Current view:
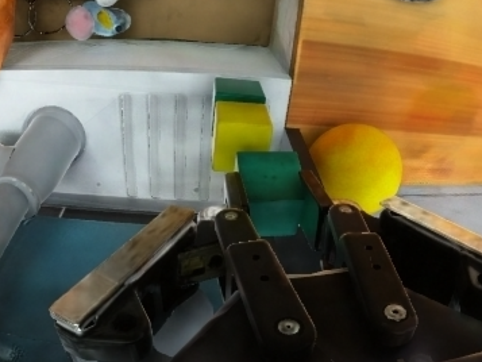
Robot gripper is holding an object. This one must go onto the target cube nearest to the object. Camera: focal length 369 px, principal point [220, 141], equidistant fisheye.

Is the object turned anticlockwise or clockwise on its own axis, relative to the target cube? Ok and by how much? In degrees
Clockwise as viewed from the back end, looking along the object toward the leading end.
2° anticlockwise
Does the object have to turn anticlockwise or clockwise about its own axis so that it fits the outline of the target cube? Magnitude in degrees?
2° clockwise
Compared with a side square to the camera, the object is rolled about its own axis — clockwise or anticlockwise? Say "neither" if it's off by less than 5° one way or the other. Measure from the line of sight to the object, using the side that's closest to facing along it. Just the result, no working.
Clockwise
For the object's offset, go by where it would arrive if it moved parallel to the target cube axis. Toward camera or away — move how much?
7 mm toward the camera.
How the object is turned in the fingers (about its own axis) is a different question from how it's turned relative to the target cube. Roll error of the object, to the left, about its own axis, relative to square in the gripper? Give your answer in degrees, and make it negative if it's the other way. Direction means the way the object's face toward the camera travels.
-2
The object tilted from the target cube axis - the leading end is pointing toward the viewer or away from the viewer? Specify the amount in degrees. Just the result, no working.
14° toward
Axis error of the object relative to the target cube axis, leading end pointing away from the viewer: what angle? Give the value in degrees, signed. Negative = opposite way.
-14
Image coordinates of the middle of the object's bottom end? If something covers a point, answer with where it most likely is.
[262, 171]
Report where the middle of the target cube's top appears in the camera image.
[242, 150]
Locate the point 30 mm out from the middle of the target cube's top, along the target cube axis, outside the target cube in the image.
[247, 185]
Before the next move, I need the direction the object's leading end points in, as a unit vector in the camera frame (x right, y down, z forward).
[-0.05, -0.69, 0.72]
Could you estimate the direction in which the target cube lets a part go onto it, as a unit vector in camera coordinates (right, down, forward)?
[-0.03, -0.50, 0.87]
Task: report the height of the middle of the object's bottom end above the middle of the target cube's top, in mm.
12
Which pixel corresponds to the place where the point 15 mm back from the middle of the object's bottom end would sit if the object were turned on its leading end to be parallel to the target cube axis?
[266, 189]
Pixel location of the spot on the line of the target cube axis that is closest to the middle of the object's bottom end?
[244, 163]
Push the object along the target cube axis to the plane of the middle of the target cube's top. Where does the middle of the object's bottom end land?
[259, 158]
